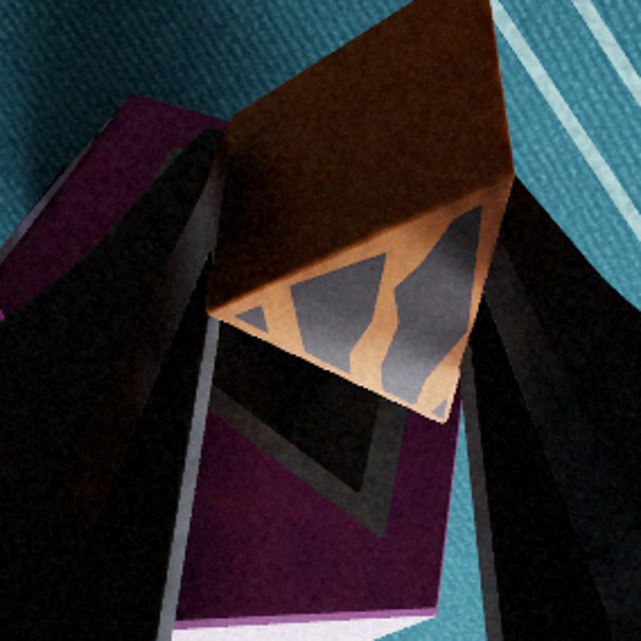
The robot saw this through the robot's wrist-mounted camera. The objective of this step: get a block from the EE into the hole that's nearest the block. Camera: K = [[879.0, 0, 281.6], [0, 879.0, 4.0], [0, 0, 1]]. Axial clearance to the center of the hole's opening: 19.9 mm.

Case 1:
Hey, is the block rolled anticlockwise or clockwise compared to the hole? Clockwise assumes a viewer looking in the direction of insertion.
anticlockwise

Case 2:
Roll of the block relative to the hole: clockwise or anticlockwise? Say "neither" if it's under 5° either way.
anticlockwise

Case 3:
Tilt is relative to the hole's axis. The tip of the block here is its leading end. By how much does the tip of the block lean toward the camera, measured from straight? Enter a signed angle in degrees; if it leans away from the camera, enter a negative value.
2°

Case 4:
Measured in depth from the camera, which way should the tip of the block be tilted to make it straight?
Away from the camera

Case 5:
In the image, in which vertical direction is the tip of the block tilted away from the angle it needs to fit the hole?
Up

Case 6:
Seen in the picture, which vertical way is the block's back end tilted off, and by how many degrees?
Down, 10°

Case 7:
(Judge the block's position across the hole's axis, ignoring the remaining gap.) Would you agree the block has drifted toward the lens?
Yes

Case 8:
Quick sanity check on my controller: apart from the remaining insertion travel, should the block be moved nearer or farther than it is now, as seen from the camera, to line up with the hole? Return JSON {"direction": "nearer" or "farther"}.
{"direction": "farther"}

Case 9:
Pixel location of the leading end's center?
(334, 270)

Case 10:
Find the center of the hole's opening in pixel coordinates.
(269, 323)

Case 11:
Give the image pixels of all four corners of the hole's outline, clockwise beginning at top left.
(192, 176), (394, 333), (359, 495), (115, 311)

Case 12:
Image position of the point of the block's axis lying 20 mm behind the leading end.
(454, 218)

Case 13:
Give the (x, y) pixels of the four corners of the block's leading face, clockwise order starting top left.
(228, 115), (430, 238), (441, 425), (201, 313)

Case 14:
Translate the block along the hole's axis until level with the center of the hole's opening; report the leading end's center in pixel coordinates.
(251, 333)

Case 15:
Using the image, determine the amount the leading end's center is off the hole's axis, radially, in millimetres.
4.1
